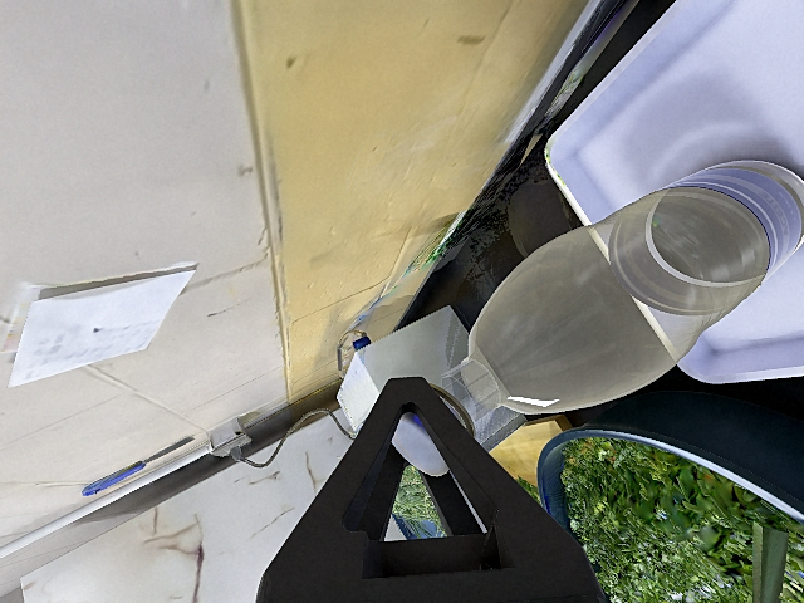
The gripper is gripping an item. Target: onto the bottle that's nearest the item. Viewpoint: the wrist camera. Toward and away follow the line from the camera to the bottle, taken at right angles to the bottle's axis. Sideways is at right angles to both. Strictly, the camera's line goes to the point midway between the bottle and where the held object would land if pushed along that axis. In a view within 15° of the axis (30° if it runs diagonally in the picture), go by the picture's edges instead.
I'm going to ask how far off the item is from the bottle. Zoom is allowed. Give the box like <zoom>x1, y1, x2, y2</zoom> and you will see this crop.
<zoom>340, 310, 520, 490</zoom>
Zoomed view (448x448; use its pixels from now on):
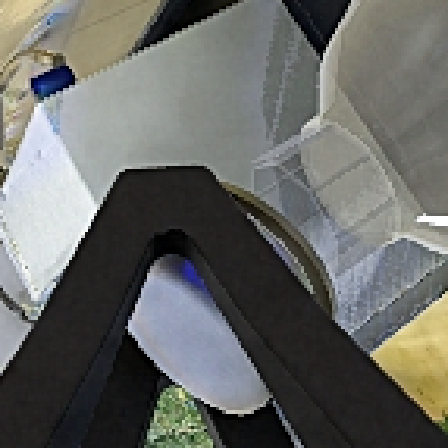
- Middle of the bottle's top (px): (291, 219)
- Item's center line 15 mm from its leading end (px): (194, 325)
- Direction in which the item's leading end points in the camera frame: [0.62, -0.47, 0.62]
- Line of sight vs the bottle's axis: 64°
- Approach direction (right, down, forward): [0.82, -0.37, 0.43]
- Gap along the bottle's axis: 17 mm
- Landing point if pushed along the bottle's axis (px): (323, 210)
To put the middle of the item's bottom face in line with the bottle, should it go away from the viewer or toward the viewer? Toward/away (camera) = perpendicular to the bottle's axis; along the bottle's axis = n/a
Away
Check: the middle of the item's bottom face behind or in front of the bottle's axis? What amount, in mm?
In front, 12 mm
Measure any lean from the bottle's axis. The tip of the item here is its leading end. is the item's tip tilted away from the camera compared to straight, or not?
yes
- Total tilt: 17°
